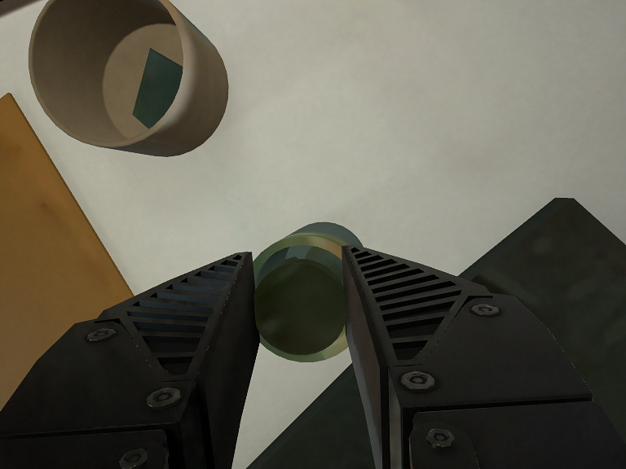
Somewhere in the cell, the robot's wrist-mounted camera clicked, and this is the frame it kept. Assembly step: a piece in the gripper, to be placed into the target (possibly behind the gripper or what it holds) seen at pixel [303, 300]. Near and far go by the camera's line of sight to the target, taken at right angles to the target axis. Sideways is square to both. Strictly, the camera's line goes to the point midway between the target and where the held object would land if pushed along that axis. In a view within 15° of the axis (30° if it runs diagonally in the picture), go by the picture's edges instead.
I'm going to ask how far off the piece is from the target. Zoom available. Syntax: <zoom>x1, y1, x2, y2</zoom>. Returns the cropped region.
<zoom>210, 190, 410, 390</zoom>
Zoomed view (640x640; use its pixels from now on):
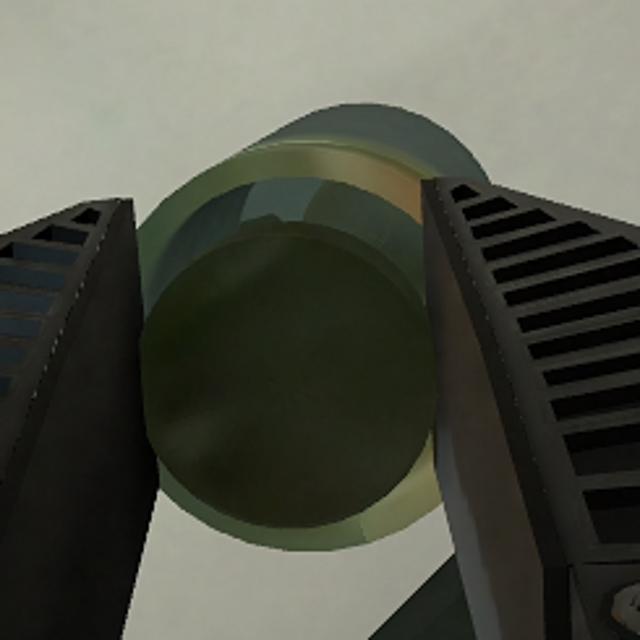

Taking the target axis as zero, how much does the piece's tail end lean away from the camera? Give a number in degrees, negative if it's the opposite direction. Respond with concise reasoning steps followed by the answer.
If it were straight, the piece would be seen about 16° from end-on
It's seen about 19° from end-on
Its tail end leans 19 - 16 = 3° away from the camera, so its leading end points toward the camera
Final answer: 3

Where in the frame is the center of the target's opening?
[300, 353]

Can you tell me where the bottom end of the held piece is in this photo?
[293, 362]

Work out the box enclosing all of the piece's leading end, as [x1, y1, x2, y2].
[149, 220, 439, 500]

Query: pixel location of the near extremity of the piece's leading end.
[364, 239]

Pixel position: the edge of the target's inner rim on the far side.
[214, 503]

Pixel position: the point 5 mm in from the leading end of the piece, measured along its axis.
[286, 379]

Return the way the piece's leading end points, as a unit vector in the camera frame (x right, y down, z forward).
[0.10, -0.15, 0.98]

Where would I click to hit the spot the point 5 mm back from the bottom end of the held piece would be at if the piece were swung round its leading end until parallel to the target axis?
[285, 376]

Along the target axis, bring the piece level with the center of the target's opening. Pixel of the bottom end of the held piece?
[299, 351]
